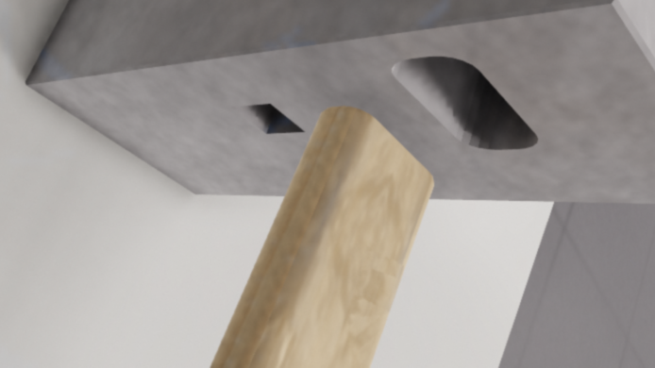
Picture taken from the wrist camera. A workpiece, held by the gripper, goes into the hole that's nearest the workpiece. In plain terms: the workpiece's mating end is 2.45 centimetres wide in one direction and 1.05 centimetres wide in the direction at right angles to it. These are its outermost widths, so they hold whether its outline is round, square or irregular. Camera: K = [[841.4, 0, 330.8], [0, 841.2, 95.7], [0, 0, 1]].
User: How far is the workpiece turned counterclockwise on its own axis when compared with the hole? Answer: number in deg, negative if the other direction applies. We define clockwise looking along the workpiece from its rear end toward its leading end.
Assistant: +1
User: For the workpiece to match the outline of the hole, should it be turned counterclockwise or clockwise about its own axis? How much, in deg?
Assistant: 1° clockwise
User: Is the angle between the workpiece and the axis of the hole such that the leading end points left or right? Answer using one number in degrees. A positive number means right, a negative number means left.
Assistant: +4
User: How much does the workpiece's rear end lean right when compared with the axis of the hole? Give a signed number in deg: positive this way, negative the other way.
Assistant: -4
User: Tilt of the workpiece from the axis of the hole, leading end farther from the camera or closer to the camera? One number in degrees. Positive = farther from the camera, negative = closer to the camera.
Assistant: +1
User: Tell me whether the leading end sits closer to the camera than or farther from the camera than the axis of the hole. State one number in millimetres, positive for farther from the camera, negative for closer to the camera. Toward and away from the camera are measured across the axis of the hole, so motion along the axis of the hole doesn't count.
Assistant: +1.1
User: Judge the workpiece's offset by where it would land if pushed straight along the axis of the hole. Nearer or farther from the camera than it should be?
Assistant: farther
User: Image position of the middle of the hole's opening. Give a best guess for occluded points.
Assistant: (466, 106)
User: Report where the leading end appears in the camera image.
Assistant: (381, 144)
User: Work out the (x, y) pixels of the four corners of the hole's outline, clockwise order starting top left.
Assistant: (379, 62), (463, 52), (548, 148), (468, 150)
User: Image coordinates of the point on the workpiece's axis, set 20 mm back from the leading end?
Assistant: (337, 256)
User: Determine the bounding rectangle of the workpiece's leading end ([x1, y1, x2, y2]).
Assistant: [323, 102, 436, 182]
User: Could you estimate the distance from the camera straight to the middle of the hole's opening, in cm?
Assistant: 14.1 cm
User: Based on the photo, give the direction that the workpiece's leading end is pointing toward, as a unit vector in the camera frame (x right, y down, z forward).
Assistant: [0.36, -0.82, 0.44]
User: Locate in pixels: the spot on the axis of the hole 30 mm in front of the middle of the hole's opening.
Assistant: (420, 278)
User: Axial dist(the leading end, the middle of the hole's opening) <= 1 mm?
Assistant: No
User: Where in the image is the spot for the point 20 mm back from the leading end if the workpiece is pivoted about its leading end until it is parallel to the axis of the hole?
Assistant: (345, 259)
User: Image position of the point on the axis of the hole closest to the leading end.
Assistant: (451, 162)
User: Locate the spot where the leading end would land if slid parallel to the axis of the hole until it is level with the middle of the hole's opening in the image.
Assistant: (398, 90)
